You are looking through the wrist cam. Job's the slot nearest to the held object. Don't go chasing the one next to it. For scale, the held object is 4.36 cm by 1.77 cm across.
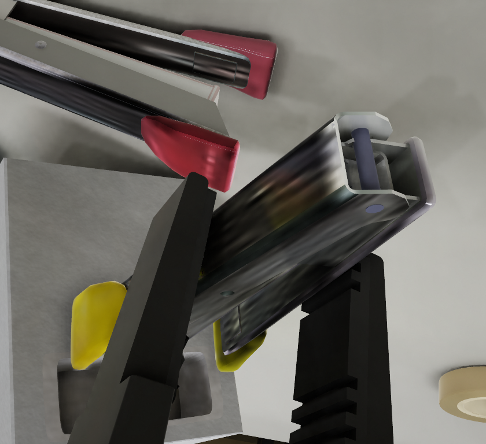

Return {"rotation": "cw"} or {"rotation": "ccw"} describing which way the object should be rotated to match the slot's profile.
{"rotation": "ccw"}
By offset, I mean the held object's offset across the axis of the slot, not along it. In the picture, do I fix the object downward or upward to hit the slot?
Fix it downward in the picture.
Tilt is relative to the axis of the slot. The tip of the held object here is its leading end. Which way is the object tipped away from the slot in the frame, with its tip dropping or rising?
dropping
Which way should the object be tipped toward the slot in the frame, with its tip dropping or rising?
rising
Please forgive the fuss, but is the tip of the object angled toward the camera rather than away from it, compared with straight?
No
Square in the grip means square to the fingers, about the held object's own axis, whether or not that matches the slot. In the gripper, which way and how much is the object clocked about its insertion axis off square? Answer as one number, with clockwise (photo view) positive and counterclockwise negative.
-15.5°
